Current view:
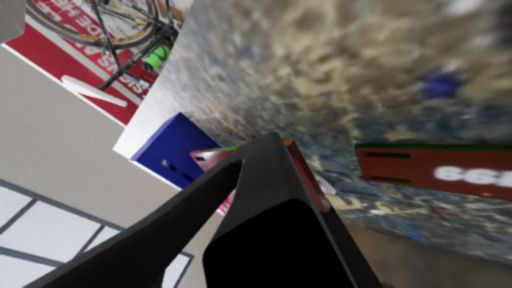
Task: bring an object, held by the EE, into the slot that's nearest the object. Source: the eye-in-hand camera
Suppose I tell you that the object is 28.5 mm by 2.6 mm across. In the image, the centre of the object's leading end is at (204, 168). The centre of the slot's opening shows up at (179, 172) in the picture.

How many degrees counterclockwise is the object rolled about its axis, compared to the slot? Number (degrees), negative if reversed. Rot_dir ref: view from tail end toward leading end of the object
-13

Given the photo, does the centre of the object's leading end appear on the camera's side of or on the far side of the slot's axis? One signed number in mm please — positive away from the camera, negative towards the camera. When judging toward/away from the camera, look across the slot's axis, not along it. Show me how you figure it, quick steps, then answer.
Leading end at (204, 168), slot at (179, 172)
Gap along the axis ≈ 33.4 mm
Pushed straight in, it lands at (186, 166)
Its miss has a component of 6.3 px away from the camera
Scale that way ≈ 1.28 px/mm
Offset = 6.3 / 1.28 = 4.9 mm
Answer: 4.9

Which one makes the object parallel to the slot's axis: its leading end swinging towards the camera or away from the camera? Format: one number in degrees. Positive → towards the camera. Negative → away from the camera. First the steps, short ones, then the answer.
Leading end at (204, 168)
50 mm back along its center line: (250, 173)
If it were straight, that would be at (253, 174)
The difference has a component of 2.2 px towards the camera
At about 1.77 px/mm, that's 2.2 / 1.77 = 1.2 mm
Its tail end leans asin(1.2 / 50) = 1° that way, so its leading end points away from the camera
Answer: 1
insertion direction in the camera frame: [-0.65, 0.06, 0.75]
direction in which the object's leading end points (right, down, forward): [-0.63, 0.07, 0.77]
